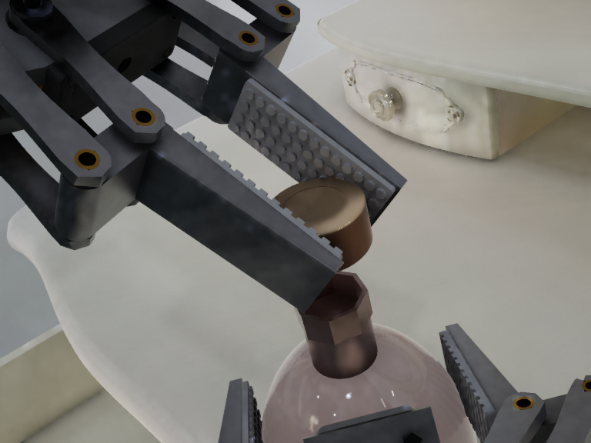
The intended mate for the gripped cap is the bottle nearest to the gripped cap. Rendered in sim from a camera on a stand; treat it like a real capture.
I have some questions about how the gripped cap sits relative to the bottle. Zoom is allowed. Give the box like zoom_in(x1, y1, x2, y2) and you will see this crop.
zoom_in(240, 150, 420, 330)
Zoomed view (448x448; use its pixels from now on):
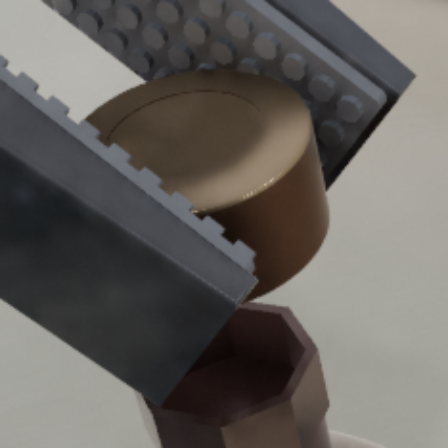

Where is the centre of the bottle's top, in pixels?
[222, 360]

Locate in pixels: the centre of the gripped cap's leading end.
[208, 236]

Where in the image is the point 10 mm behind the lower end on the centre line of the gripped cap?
[191, 168]

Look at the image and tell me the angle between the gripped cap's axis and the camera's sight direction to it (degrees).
54°

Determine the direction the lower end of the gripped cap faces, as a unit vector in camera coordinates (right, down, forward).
[0.21, 0.80, 0.56]

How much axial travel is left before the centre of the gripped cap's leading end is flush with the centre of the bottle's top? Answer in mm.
20.1 mm

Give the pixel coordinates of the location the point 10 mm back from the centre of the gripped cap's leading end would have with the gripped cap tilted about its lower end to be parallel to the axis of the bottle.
[191, 168]

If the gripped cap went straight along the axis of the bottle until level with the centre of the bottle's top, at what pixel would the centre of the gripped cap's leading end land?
[239, 361]

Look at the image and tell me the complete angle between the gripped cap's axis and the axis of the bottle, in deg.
1°
